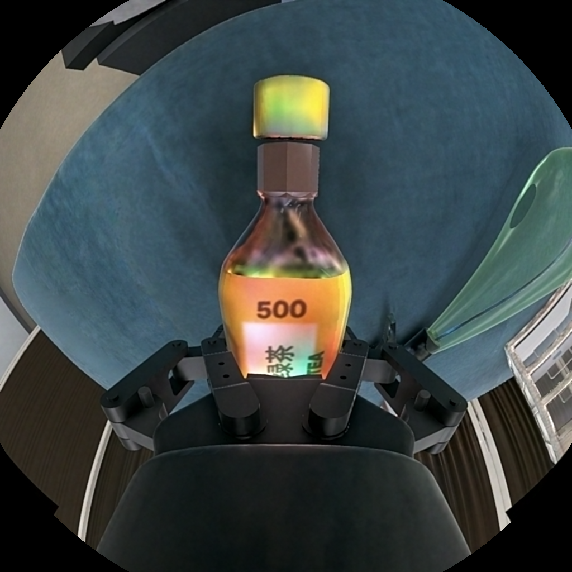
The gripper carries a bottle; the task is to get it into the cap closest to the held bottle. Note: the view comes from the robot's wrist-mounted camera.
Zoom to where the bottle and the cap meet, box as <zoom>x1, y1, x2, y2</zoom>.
<zoom>180, 100, 410, 330</zoom>
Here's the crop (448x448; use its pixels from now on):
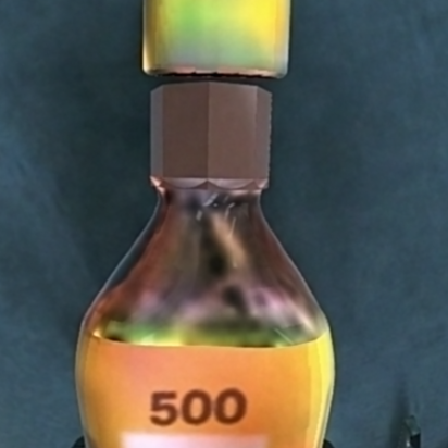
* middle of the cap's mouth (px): [215, 74]
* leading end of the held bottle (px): [210, 90]
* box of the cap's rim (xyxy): [152, 72, 277, 78]
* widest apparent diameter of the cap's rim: 125 px
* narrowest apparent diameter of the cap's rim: 5 px
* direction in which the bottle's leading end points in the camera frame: [0.02, -0.89, -0.46]
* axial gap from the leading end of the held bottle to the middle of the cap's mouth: 0.0040 m
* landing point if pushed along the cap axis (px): [211, 74]
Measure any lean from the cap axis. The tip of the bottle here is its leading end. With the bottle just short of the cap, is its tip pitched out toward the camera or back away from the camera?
Back away from the camera
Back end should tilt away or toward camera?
away
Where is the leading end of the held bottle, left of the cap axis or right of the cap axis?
left
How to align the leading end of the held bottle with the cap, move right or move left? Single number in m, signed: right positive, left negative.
0.0009
